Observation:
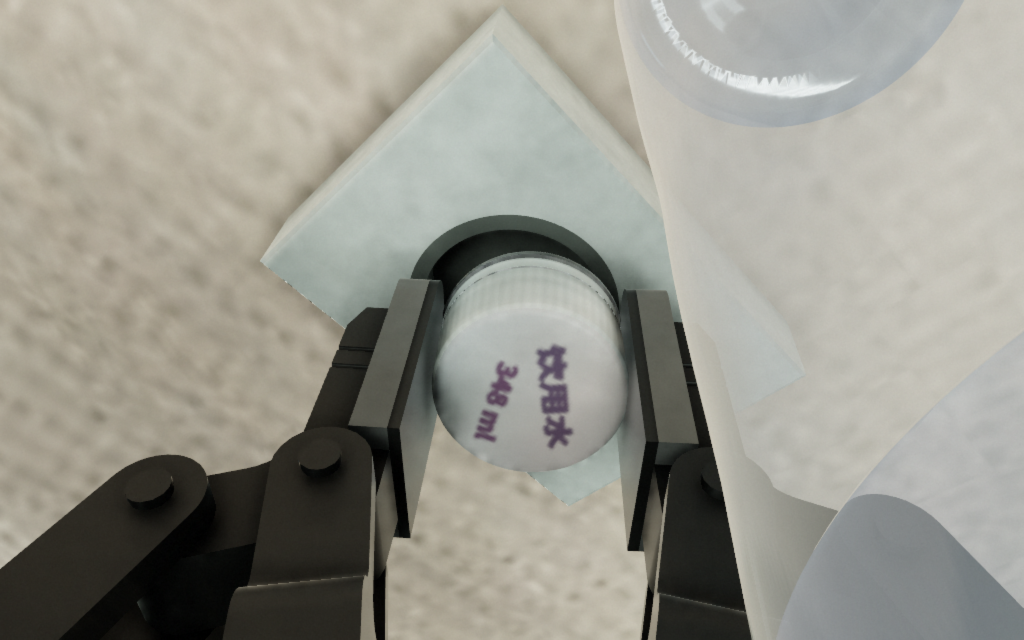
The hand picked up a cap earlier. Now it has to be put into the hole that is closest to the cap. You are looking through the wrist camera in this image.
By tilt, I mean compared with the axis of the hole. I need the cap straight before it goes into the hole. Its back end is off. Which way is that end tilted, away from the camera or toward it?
Toward the camera.
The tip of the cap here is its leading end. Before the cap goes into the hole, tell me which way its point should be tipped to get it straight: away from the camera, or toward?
Toward
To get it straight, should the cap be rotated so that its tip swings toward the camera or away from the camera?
Toward the camera
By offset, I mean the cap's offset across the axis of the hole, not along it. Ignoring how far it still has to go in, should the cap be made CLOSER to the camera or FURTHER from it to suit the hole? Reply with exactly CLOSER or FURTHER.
FURTHER
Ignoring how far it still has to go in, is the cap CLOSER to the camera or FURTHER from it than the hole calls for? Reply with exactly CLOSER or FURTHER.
CLOSER
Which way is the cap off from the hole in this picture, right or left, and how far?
Right, 3.7 mm
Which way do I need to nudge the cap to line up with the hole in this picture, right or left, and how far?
Left, 3.7 mm
